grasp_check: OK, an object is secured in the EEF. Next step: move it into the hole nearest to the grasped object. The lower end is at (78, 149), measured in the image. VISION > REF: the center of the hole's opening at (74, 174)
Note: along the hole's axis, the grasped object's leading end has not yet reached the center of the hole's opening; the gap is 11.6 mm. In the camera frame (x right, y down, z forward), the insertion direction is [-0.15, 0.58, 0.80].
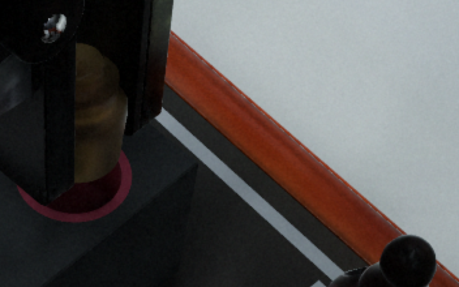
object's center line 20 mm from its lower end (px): (79, 75)
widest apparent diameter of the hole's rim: 96 px
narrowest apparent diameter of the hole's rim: 76 px
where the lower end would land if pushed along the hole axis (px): (76, 189)

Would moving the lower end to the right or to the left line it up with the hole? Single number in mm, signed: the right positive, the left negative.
-0.5

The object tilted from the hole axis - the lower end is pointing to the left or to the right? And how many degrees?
right, 1 degree

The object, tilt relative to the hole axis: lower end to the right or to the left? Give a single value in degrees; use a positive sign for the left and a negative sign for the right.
-1

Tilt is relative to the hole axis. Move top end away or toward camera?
away

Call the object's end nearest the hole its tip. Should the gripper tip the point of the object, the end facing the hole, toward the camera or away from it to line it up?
Toward the camera

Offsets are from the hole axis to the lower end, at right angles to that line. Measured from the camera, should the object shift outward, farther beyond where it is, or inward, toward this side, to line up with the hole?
Outward

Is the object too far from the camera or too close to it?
Too close to the camera, by 3.2 mm.
